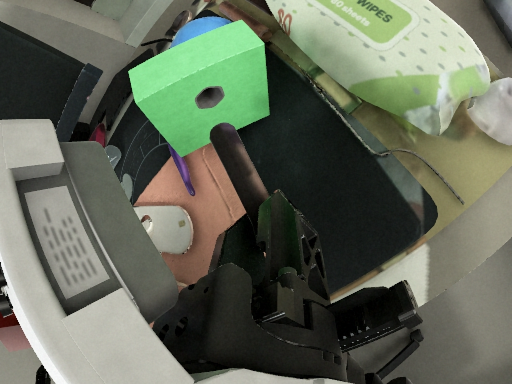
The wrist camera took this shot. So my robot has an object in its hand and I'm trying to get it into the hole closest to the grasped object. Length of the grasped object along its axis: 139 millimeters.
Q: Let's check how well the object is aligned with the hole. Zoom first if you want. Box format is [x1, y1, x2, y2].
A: [120, 50, 310, 240]
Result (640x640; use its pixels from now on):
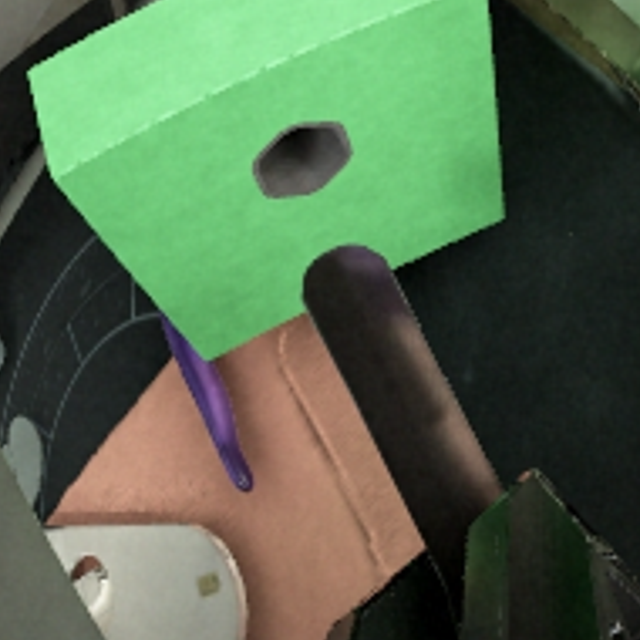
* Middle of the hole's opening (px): (302, 160)
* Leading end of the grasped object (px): (337, 268)
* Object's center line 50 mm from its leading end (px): (439, 470)
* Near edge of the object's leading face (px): (325, 245)
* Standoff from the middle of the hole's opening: 30 mm
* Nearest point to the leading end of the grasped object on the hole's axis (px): (355, 259)
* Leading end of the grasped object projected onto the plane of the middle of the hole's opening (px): (286, 168)
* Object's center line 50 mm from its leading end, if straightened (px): (445, 480)
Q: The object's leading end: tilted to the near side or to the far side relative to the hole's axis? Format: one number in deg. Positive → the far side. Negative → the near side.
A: +6
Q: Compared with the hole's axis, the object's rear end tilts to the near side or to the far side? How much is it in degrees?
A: Near side, 6 degrees
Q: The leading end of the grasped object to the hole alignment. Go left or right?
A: Right
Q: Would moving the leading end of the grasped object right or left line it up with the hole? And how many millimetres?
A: Right, 4 mm
